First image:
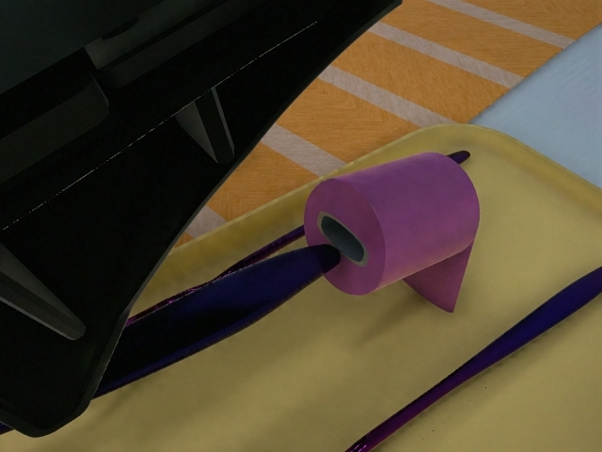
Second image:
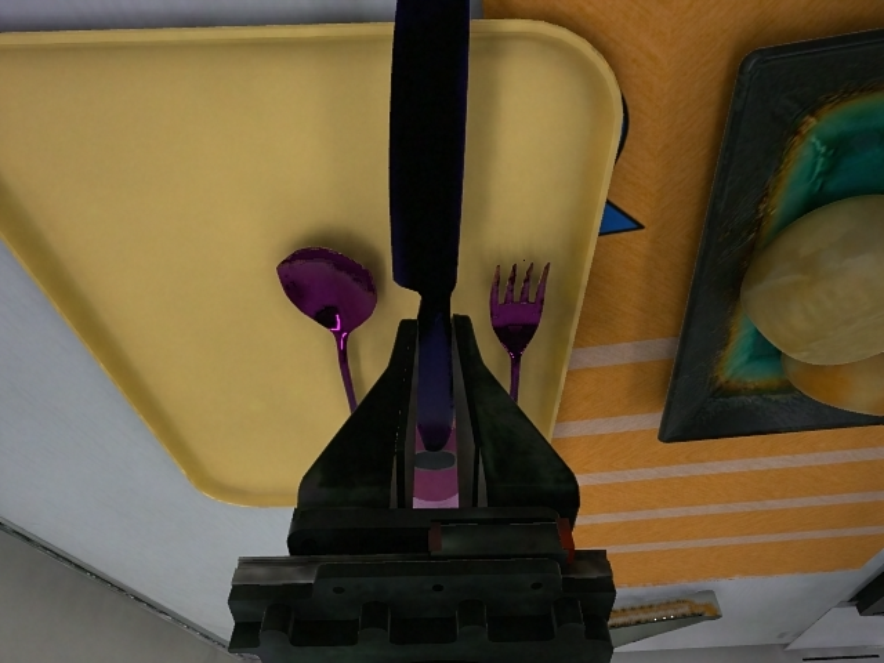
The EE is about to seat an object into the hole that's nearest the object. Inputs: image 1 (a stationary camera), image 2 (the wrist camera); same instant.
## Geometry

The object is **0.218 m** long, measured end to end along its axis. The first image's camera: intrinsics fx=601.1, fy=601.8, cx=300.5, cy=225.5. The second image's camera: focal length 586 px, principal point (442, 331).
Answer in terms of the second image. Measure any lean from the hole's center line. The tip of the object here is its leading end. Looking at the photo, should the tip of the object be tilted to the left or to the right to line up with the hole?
To the right.
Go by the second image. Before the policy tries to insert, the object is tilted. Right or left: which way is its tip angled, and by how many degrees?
Left, 2.8 degrees
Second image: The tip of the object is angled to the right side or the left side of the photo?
It is angled to the left side.
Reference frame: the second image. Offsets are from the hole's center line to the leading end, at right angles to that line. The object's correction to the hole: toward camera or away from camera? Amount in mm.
Toward camera, 5 mm.
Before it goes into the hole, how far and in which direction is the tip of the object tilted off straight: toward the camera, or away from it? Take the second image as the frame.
9.2° toward the camera
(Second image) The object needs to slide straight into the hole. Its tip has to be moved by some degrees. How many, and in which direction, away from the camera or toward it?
9.2 degrees, away from the camera.
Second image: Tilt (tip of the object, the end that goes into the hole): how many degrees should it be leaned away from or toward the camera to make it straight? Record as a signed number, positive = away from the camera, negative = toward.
9.2°
